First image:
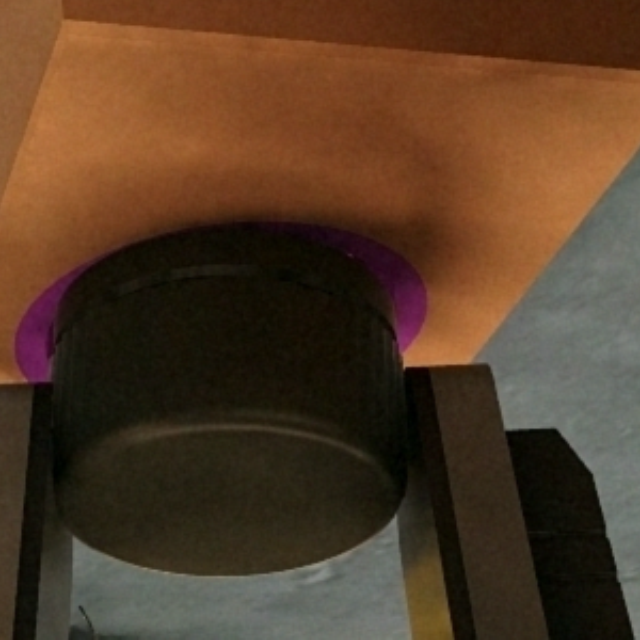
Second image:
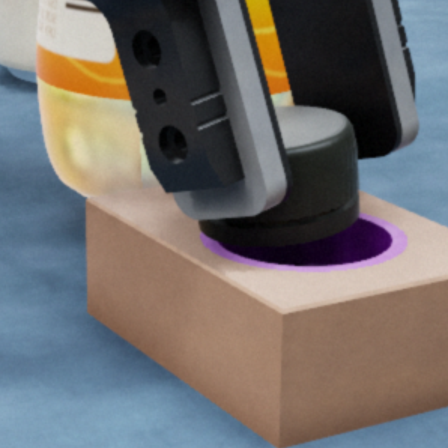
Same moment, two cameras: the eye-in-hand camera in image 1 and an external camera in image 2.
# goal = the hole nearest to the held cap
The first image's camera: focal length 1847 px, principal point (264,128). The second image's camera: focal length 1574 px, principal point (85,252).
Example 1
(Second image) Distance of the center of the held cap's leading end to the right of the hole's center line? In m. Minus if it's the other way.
-0.0044
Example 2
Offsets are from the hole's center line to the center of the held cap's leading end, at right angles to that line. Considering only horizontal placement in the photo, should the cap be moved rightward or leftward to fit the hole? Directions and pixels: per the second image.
It should be moved rightward.
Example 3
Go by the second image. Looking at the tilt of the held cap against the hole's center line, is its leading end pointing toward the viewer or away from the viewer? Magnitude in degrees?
3° away
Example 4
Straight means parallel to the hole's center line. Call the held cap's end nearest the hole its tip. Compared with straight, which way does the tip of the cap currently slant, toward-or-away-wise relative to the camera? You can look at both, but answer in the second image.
Away from the camera
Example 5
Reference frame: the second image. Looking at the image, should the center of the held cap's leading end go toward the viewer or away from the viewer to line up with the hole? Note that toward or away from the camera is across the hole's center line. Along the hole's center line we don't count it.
Toward
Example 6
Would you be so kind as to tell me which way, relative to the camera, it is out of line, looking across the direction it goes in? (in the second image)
Away from the camera
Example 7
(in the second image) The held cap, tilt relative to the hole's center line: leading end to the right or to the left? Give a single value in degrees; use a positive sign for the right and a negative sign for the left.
6
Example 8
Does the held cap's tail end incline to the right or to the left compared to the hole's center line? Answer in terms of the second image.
Left
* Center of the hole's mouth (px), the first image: (223,333)
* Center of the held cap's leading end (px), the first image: (225,323)
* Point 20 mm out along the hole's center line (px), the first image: (251,547)
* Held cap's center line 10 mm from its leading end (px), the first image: (226,427)
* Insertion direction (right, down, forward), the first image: [-0.13, -0.81, 0.57]
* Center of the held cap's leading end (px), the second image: (279,218)
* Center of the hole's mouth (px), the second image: (303,236)
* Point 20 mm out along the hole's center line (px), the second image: (306,127)
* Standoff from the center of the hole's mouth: 0.0021 m
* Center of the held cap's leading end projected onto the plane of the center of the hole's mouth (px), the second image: (278,229)
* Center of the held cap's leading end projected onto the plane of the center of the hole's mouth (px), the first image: (222,301)
